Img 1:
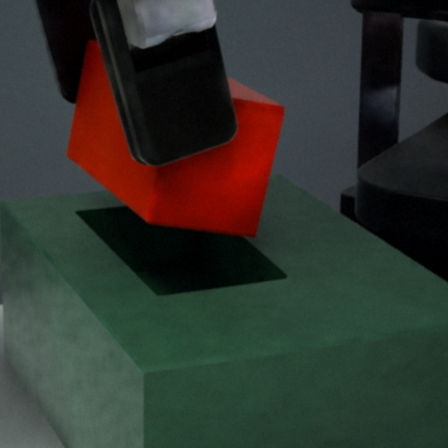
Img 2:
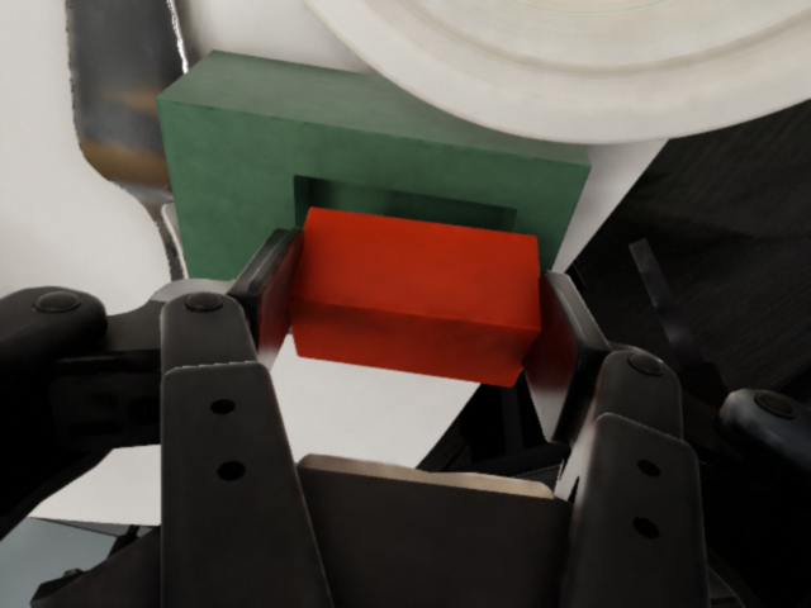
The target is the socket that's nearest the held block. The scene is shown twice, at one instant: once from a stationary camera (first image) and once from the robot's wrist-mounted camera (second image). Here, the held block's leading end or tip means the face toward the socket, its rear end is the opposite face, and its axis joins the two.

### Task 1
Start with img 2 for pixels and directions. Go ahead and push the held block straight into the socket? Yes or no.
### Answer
No. Swing the held block's rear end 13 degrees nearer to the camera, pivoting on its leading end. Move the held block 5.8 mm to the left and 2.7 mm further from the camera. Then slide it straight in.
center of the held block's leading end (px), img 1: (160, 197)
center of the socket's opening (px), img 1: (180, 242)
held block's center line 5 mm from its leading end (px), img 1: (165, 176)
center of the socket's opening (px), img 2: (399, 241)
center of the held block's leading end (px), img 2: (418, 256)
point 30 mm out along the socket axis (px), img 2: (388, 310)
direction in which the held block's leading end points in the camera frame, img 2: [0.10, -0.81, 0.58]
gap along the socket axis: 9.5 mm
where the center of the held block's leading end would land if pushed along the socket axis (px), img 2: (420, 236)
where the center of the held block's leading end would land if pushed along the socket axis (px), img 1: (160, 236)
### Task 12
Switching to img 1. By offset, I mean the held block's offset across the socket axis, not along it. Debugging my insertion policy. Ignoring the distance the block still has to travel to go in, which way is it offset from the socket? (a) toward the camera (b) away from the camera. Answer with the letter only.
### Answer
b
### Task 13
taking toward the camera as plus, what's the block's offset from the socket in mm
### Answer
-4.4 mm
